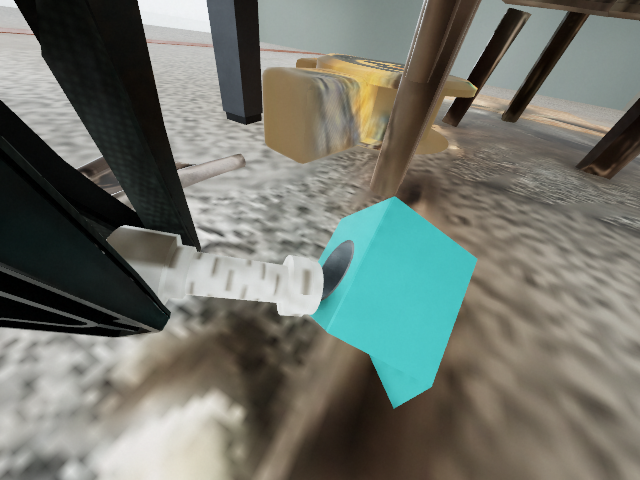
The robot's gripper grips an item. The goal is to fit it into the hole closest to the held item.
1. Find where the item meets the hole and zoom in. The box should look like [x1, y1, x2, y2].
[120, 110, 460, 450]
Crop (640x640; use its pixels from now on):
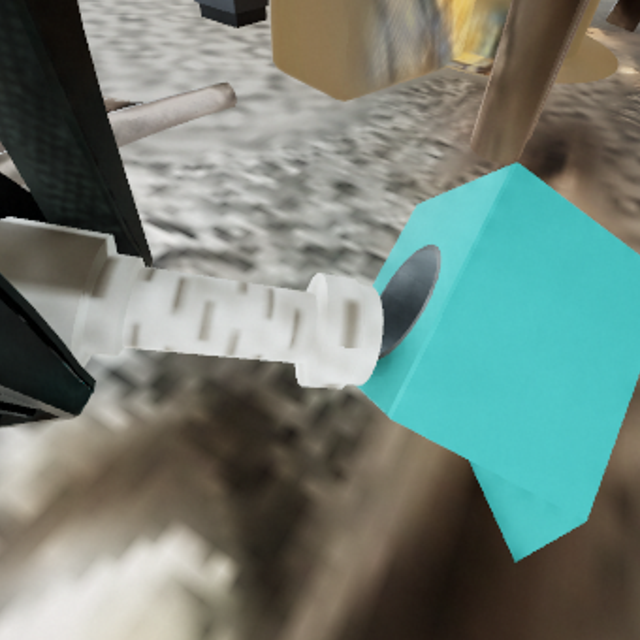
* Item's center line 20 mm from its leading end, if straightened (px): (264,277)
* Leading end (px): (364,334)
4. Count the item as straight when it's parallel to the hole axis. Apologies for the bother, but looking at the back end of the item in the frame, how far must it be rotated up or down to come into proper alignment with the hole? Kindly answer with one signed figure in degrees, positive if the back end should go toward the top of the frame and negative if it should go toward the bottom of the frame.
+20°
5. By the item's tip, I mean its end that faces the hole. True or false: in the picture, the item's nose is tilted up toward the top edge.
True
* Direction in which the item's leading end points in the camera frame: [0.91, 0.19, 0.37]
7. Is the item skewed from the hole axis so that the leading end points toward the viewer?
No
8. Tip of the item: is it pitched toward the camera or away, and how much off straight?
Away, 7°
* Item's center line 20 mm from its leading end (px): (248,320)
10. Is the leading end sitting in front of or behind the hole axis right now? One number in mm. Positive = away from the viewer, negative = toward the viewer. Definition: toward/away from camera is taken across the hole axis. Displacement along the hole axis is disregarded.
-6.9
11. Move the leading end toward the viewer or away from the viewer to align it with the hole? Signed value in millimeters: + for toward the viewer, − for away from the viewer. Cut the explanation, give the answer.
-6.9
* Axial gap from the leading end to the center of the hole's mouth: 5.0 mm
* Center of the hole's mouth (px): (399,299)
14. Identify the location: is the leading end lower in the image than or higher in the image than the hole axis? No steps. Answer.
Lower
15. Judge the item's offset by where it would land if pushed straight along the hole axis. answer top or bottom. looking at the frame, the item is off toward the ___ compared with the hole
bottom
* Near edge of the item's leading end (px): (383,346)
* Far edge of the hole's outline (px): (383,293)
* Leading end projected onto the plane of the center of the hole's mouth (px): (388,347)
